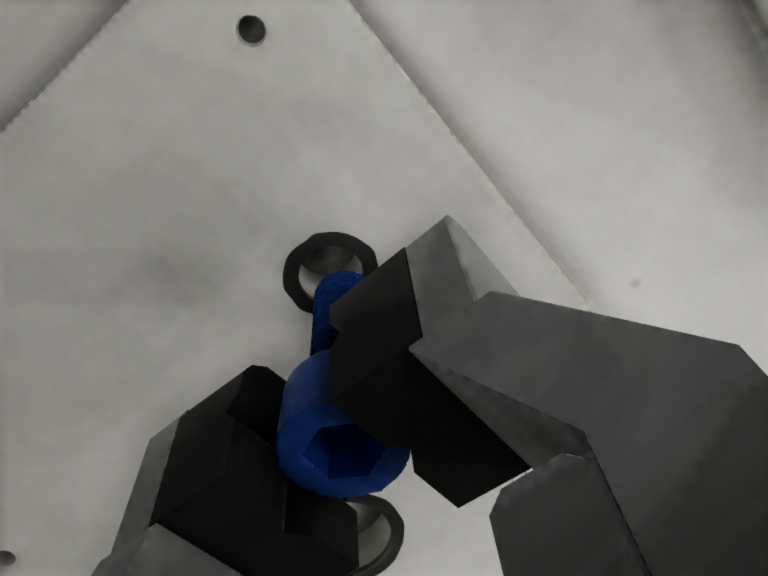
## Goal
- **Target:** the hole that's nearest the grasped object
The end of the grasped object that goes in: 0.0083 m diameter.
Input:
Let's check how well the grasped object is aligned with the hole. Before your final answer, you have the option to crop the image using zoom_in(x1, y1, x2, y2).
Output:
zoom_in(230, 170, 480, 420)
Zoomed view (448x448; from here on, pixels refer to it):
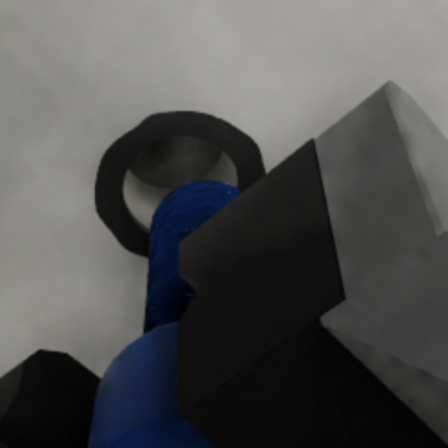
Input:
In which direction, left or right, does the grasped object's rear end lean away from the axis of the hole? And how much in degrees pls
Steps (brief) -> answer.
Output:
Leading end at [206, 225]
20 mm back along its center line: [202, 399]
If it were straight, that would be at [241, 375]
The difference has a component of 43.2 px left
At about 17.09 px/mm, that's 43.2 / 17.09 = 2.5 mm
Its rear end leans asin(2.5 / 20) = 7° that way, so its leading end points right
=> left, 7 deg
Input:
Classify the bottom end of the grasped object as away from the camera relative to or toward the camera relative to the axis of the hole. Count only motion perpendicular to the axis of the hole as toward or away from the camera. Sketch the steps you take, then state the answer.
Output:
Leading end at [206, 225], hole at [181, 189]
Gap along the axis ≈ 3.3 mm
Pushed straight in, it lands at [202, 207]
Its miss has a component of 21.6 px away from the camera
Scale that way ≈ 11.86 px/mm
Offset = 21.6 / 11.86 = 1.8 mm
=> away
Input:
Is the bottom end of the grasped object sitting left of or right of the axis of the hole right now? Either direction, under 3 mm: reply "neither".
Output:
neither
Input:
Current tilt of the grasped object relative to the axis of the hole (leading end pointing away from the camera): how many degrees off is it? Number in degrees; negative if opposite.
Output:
-3
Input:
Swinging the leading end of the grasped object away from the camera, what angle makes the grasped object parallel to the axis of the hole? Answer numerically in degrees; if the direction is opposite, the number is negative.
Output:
3
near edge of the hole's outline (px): [170, 136]
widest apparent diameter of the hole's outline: 116 px
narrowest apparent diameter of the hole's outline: 105 px
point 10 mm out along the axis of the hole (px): [193, 249]
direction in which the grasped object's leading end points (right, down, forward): [-0.04, -0.50, 0.86]
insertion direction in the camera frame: [-0.15, -0.43, 0.89]
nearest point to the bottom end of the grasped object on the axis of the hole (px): [185, 207]
